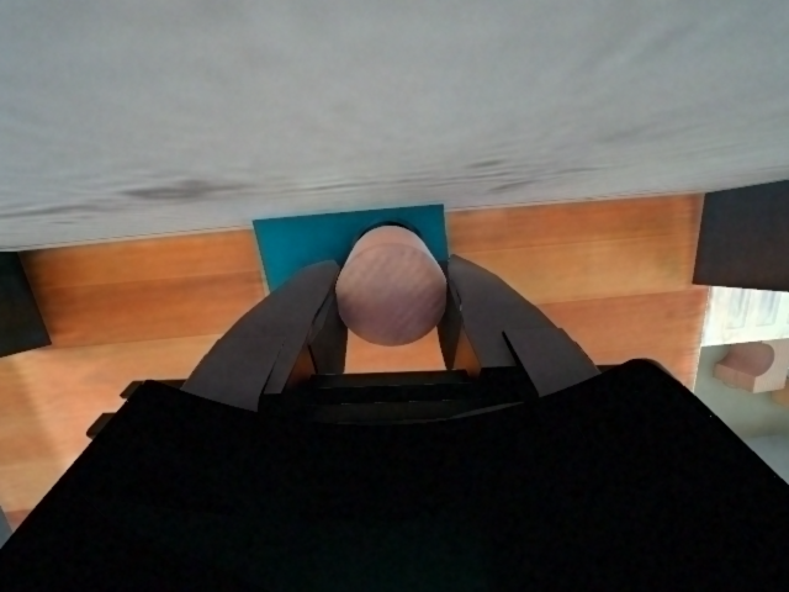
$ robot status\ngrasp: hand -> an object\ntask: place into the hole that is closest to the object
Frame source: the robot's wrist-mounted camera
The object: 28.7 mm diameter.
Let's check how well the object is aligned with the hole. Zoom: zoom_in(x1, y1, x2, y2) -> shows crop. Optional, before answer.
zoom_in(300, 190, 480, 370)
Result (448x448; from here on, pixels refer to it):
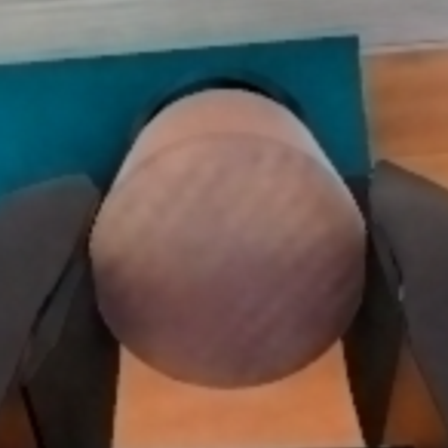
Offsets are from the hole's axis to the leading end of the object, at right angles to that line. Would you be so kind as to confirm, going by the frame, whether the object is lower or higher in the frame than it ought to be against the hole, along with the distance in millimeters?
Lower, 2.9 mm
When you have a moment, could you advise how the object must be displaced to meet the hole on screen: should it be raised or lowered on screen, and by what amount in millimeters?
Raised, 2.9 mm
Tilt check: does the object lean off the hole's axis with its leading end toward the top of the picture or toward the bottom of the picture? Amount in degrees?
12° up
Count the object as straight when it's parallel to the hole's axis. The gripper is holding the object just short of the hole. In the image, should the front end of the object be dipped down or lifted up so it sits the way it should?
down
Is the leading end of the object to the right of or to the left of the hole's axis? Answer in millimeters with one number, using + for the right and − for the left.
0.2
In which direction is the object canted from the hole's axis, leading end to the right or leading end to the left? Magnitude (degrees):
1° right
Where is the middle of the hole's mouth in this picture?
(223, 168)
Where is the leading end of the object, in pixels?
(225, 191)
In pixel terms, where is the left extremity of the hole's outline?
(124, 169)
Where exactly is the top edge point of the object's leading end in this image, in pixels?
(225, 88)
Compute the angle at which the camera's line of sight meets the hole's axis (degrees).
3
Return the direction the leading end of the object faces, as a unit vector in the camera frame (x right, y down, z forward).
[-0.03, -0.39, 0.92]
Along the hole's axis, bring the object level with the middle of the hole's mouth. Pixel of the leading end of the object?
(224, 188)
